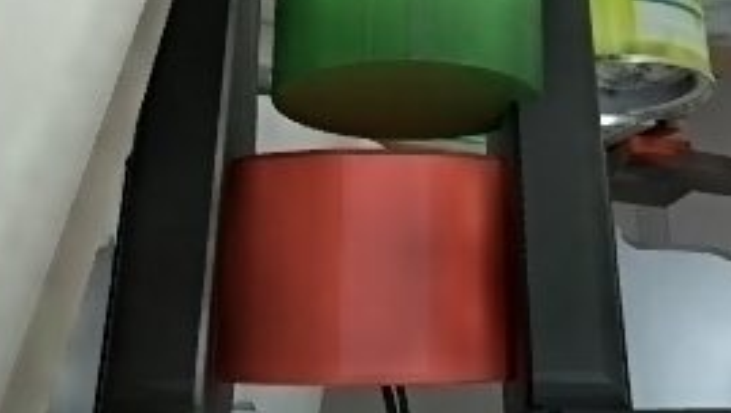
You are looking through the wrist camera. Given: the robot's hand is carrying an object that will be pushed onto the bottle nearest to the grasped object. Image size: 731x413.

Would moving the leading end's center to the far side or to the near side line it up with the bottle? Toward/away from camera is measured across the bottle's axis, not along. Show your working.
Leading end at [371, 165], bottle at [407, 104]
Gap along the axis ≈ 2.2 mm
Pushed straight on, it lands at [372, 136]
Its miss has a component of 31.4 px to the far side
Scale that way ≈ 3.71 px/mm
Offset = 31.4 / 3.71 = 8.5 mm
Answer: Near side
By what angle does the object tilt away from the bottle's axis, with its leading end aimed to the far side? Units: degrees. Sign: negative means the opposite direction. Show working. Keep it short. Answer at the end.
If it were straight, the object would be seen about 76° from end-on
It's seen about 84° from end-on
Its back end leans 84 - 76 = 8° to the far side, so its leading end points to the near side
Answer: -8
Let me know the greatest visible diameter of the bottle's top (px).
272
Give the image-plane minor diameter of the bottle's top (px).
82
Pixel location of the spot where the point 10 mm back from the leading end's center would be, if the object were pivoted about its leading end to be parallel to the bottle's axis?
[367, 308]
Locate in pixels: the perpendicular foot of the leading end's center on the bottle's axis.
[406, 135]
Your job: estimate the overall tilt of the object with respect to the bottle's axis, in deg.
8
